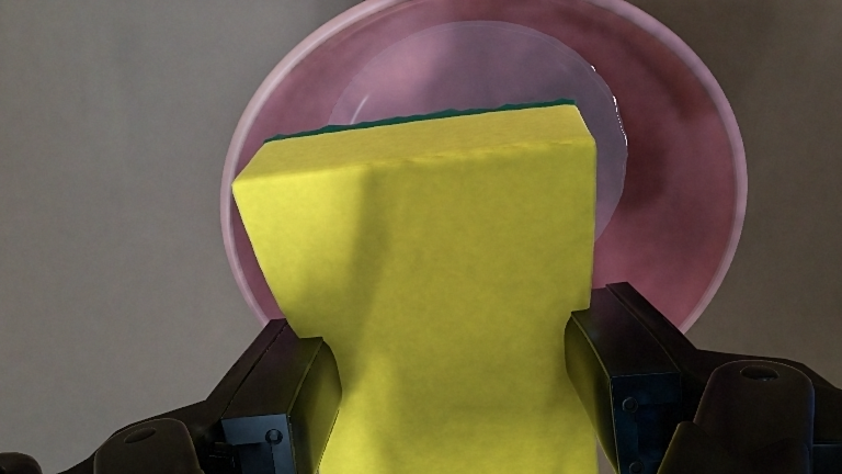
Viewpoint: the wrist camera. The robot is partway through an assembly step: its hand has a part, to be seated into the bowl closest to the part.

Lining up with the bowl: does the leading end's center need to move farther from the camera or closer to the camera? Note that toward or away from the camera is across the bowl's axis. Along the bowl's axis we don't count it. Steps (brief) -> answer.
Leading end at (442, 302), bowl at (479, 246)
Gap along the axis ≈ 11.2 mm
Pushed straight in, it lands at (442, 277)
Its miss has a component of 28.8 px farther from the camera
Scale that way ≈ 3.08 px/mm
Offset = 28.8 / 3.08 = 9.4 mm
=> closer

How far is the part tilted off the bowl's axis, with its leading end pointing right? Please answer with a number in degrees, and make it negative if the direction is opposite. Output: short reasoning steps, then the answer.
Leading end at (442, 302)
30 mm back along its center line: (442, 378)
If it were straight, that would be at (443, 387)
The difference has a component of 0.3 px left
At about 4.63 px/mm, that's 0.3 / 4.63 = 0.1 mm
Its tail end leans asin(0.1 / 30) = 0° that way
=> 0

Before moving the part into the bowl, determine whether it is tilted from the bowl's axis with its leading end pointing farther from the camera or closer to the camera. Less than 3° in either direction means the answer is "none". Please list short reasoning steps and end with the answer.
If it were straight, the part would be seen about 37° from end-on
It's seen about 33° from end-on
Its tail end leans 37 - 33 = 4° closer to the camera, so its leading end points farther from the camera
=> farther
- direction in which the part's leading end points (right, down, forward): [0.03, -0.45, 0.89]
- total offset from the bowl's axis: 14.0 mm
